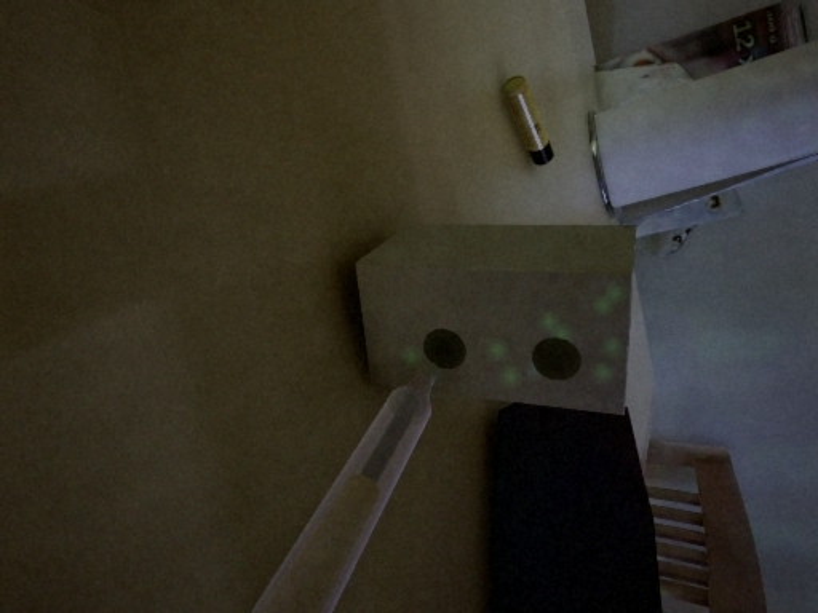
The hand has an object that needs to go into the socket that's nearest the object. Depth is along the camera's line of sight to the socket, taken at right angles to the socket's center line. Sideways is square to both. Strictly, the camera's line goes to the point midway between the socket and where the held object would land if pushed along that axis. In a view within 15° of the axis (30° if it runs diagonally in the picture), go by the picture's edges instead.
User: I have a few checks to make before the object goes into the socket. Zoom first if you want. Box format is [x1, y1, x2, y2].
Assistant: [290, 290, 490, 490]
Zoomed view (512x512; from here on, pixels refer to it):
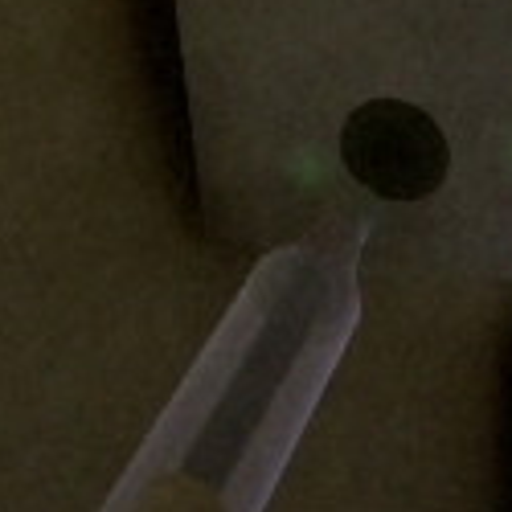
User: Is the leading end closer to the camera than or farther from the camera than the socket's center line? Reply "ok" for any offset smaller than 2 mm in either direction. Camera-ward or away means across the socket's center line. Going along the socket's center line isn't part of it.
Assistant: ok
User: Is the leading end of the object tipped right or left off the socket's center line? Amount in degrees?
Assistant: Left, 3 degrees
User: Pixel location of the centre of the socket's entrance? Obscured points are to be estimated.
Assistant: (393, 150)
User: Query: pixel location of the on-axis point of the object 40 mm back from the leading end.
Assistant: (204, 472)
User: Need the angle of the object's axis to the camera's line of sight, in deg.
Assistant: 35 degrees
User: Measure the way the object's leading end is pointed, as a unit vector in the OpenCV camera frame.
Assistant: [0.31, -0.40, 0.86]
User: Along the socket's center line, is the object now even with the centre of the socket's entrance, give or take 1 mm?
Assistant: No
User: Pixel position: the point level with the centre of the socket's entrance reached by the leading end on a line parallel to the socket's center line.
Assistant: (396, 147)
